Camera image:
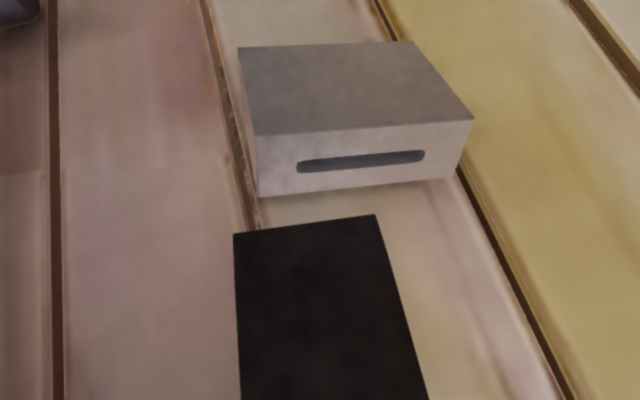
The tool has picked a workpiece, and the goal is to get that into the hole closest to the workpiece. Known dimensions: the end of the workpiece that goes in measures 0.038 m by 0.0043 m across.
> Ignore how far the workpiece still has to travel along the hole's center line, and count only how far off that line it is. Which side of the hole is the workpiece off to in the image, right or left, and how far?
Left, 20.6 mm

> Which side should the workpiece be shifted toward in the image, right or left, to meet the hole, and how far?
Right, 20.6 mm

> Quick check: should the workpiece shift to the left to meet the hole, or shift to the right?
It should shift to the right.

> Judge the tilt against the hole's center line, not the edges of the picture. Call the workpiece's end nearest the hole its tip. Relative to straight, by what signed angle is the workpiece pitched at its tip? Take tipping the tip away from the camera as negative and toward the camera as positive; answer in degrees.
+2°

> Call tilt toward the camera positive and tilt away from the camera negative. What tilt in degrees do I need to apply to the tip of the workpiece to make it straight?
-2°

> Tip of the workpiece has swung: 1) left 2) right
2

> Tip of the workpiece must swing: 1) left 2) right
1

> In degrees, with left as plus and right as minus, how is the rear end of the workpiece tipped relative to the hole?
+4°

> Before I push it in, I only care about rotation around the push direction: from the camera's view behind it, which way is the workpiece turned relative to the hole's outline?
Counterclockwise

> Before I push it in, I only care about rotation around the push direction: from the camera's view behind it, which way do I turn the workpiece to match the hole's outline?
Clockwise
